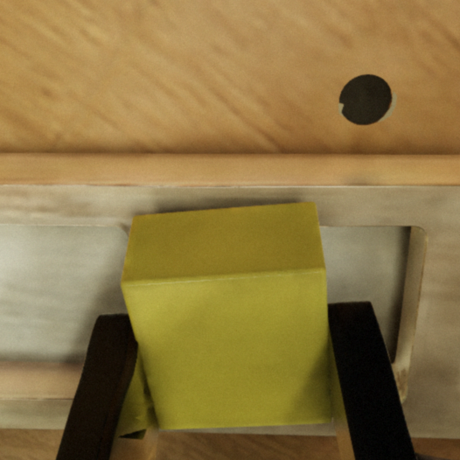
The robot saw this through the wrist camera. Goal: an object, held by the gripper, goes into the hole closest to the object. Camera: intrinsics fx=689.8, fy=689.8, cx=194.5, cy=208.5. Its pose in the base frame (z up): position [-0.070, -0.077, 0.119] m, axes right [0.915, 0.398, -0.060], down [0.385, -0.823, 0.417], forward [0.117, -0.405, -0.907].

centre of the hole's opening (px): [304, 321]
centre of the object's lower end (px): [233, 285]
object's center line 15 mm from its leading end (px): [233, 353]
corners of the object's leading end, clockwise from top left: [132, 214], [315, 198], [322, 348], [166, 358]
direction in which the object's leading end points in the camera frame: [0.05, -0.58, 0.81]
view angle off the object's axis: 42°
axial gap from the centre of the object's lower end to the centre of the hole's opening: 6.8 mm
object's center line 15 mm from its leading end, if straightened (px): [232, 339]
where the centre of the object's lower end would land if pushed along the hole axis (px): [234, 265]
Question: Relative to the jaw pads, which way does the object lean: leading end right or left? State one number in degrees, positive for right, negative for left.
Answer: -1
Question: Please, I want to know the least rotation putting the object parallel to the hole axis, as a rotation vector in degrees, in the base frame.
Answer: [-10, -5, 0]
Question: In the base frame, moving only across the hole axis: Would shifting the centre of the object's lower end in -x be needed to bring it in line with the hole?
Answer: no
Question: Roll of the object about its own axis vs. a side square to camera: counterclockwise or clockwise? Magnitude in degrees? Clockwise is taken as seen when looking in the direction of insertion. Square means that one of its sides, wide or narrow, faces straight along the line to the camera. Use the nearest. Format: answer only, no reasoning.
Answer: counterclockwise, 6°
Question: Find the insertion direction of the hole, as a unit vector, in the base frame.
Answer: [0.00, 0.00, -1.00]
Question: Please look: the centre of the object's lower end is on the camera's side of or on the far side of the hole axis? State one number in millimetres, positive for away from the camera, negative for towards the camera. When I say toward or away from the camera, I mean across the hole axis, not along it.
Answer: -12.3
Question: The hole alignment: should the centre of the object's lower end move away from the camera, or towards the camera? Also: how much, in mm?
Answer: away, 12.3 mm
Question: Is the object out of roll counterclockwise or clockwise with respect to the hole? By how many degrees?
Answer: counterclockwise, 6°
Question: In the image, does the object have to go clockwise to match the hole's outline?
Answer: Yes.
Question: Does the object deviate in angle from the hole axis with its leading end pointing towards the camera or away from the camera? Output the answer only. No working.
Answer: towards
